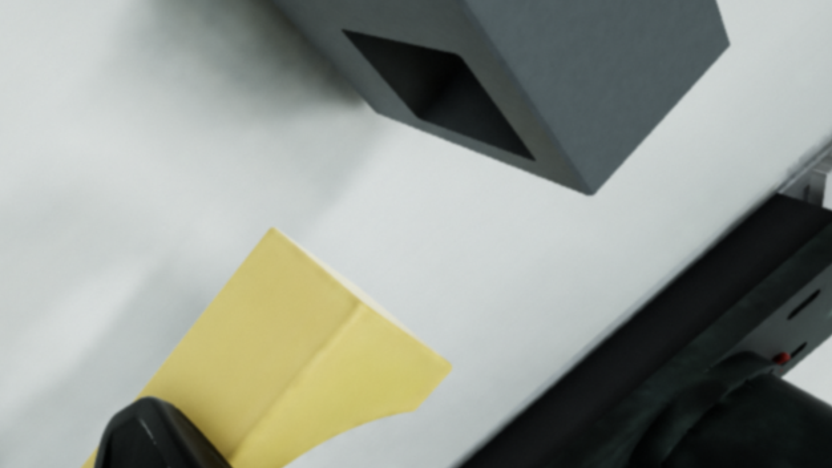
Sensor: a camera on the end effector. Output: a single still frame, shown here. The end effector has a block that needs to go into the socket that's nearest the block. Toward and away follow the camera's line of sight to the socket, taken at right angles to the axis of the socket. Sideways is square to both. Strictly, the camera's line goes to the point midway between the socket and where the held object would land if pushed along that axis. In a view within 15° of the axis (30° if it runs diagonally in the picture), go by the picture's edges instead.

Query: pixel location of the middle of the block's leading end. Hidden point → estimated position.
(359, 292)
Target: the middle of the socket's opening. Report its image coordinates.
(434, 92)
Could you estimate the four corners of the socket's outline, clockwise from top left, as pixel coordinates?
(339, 28), (459, 54), (537, 162), (417, 118)
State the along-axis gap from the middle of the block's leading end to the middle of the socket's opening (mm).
32 mm
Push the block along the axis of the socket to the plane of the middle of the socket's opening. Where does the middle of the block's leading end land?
(500, 127)
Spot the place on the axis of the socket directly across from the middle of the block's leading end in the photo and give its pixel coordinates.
(305, 249)
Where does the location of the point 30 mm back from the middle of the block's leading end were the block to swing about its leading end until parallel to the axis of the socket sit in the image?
(239, 432)
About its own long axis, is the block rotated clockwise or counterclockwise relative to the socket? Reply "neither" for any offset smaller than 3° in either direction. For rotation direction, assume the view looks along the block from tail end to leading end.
neither
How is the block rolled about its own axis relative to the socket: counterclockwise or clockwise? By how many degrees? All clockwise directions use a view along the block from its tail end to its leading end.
Counterclockwise, 1°
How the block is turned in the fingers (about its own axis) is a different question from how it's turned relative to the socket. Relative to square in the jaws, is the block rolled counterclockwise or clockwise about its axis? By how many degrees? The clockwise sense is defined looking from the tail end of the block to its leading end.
Clockwise, 4°
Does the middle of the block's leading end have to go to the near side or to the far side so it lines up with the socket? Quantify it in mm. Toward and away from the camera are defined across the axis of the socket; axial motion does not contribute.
Far side, 4 mm
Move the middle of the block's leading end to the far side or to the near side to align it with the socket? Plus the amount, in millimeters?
Far side, 4 mm
